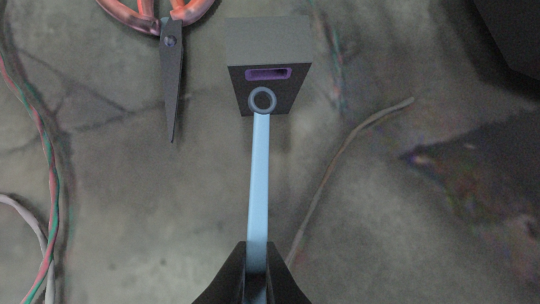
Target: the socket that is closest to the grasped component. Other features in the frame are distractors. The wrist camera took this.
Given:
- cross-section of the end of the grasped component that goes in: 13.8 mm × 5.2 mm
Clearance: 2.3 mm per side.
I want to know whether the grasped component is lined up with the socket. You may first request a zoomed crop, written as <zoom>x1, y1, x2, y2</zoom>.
<zoom>200, 40, 340, 180</zoom>
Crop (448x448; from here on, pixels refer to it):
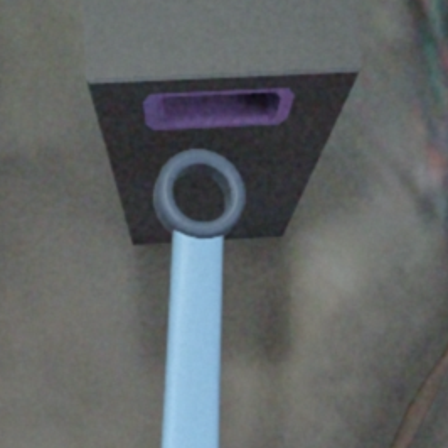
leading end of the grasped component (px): [201, 153]
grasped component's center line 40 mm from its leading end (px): [191, 415]
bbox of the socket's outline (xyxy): [156, 91, 282, 127]
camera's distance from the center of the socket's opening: 11.4 cm
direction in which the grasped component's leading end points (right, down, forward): [0.03, -0.99, 0.10]
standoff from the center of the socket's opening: 6 mm
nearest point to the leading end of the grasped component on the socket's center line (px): [220, 146]
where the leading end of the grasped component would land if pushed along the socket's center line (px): [198, 117]

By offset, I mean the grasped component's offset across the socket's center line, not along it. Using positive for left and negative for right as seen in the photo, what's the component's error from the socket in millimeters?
+3 mm

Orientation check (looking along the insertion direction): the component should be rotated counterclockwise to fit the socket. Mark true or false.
True

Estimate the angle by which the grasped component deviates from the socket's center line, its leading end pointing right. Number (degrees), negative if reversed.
6

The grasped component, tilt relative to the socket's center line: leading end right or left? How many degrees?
right, 6°

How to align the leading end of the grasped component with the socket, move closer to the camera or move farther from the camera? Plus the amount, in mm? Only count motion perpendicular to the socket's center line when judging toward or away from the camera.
closer, 2 mm

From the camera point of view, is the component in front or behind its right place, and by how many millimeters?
Behind, 2 mm
